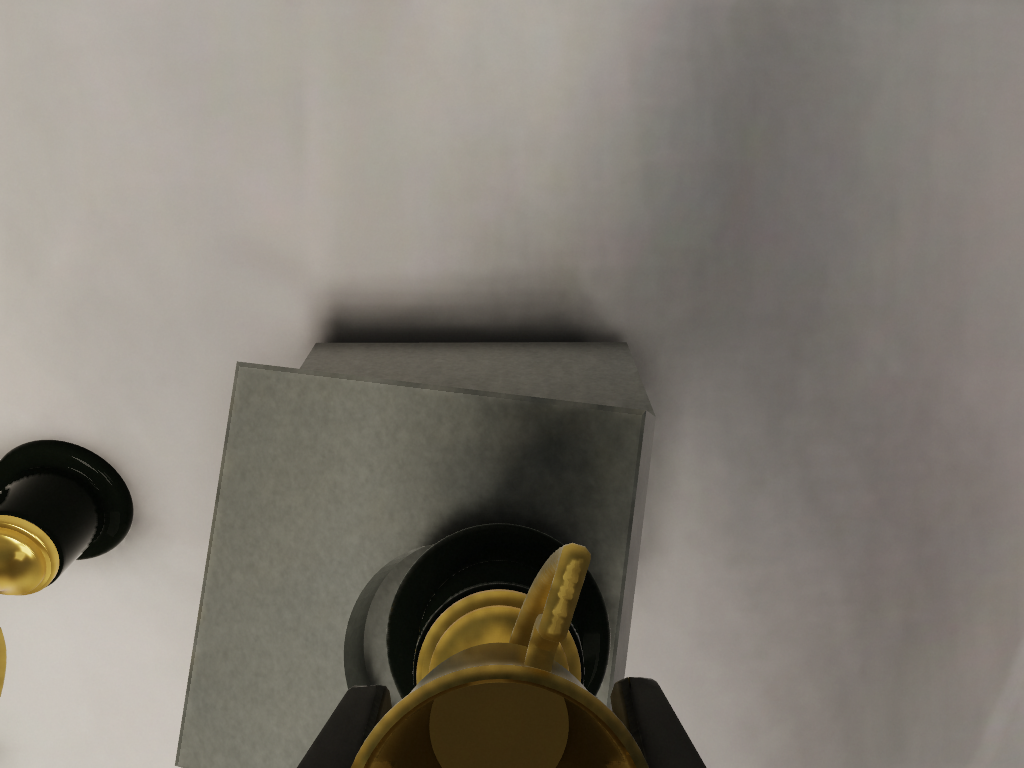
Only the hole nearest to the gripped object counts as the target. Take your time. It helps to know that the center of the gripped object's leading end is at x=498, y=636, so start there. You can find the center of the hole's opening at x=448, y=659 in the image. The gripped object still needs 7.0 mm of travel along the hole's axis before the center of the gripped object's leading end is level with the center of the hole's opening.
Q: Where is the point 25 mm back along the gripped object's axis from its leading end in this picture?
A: x=498, y=664
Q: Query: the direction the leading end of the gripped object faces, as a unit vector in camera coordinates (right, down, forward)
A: [-0.02, 0.12, 0.99]
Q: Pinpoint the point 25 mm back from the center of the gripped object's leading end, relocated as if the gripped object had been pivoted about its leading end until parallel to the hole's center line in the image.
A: x=463, y=665
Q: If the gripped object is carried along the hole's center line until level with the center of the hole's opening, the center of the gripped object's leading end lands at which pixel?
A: x=506, y=629
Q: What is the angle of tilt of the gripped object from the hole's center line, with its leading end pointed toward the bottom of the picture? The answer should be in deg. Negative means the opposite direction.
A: 1
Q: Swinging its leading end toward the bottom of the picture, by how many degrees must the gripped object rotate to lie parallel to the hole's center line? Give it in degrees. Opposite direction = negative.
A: -1
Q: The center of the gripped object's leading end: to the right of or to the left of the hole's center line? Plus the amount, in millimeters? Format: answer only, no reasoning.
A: Right, 14 mm
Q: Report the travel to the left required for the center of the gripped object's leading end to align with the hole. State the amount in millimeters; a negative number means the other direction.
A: 14
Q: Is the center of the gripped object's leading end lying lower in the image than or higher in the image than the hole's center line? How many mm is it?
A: Higher, 7 mm
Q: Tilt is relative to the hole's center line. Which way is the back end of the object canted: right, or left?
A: It's canted right.
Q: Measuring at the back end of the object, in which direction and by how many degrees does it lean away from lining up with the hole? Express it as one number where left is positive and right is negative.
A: -15°
